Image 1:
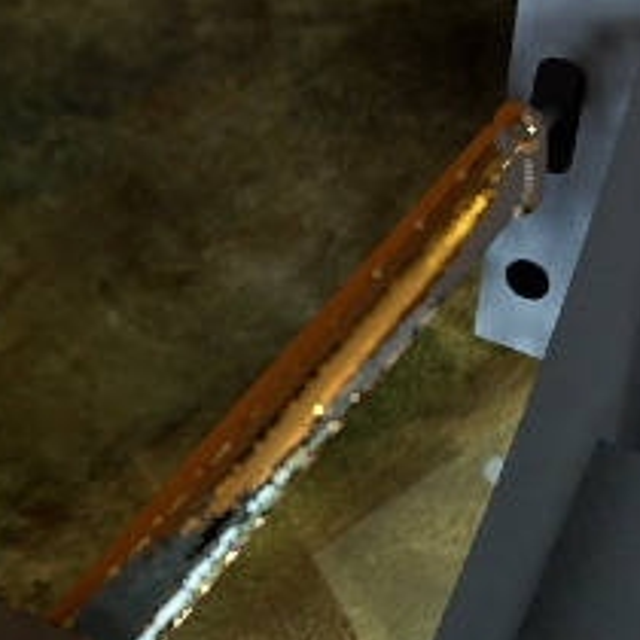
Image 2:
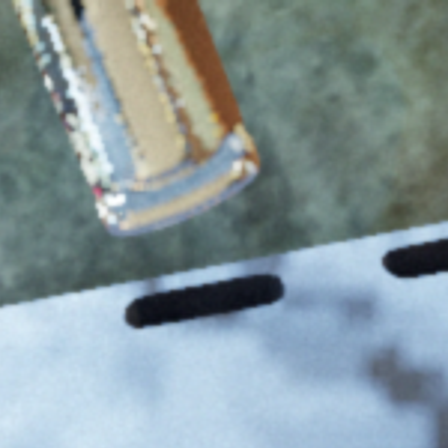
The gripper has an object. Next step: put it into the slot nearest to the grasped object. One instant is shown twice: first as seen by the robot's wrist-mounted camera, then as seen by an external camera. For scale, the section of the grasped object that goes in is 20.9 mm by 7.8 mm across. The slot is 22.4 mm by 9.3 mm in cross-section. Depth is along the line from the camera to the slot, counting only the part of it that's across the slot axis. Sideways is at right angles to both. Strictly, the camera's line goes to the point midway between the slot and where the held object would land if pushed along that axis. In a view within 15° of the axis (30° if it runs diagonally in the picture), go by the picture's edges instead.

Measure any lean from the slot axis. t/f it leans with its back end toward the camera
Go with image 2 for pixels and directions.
false

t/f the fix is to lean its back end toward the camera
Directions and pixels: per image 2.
true

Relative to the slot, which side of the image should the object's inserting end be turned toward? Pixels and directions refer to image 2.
Left
